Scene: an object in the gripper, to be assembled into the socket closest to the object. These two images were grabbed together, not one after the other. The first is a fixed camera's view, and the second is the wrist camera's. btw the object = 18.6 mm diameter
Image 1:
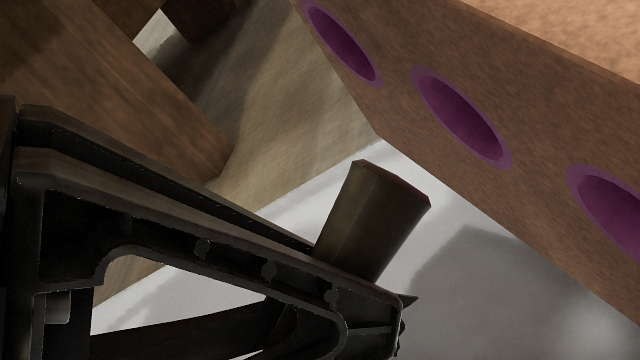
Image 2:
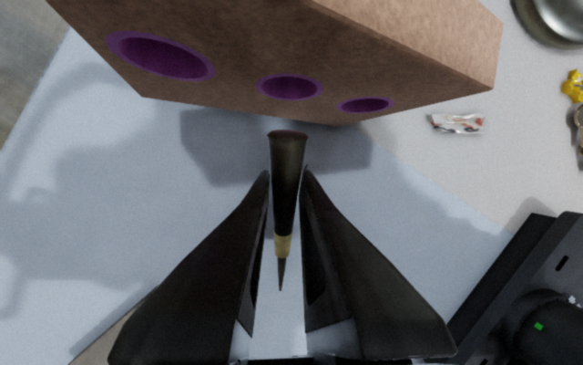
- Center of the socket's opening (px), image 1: (459, 118)
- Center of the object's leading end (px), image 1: (396, 174)
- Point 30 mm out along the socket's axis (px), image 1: (354, 218)
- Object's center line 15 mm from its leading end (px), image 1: (359, 238)
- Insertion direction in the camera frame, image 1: [0.72, -0.68, 0.09]
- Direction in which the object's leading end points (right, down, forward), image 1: [0.50, -0.86, -0.03]
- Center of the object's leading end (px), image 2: (288, 131)
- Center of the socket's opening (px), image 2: (289, 89)
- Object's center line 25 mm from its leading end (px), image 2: (285, 182)
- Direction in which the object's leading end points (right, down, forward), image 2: [0.06, -0.91, -0.41]
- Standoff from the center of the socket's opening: 17.6 mm
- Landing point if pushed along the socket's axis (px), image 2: (289, 88)
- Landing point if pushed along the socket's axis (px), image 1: (458, 116)
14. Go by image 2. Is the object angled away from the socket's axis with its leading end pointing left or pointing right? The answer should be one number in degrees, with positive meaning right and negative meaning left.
1
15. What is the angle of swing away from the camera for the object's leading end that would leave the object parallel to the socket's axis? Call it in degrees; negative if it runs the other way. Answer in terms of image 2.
18
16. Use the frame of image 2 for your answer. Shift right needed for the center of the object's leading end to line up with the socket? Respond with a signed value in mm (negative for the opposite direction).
-0.1
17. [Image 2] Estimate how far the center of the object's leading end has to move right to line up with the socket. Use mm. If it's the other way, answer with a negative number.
-0.1
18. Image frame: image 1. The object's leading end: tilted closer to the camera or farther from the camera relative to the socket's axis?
Closer
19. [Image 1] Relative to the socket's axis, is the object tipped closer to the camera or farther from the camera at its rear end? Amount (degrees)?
8° farther
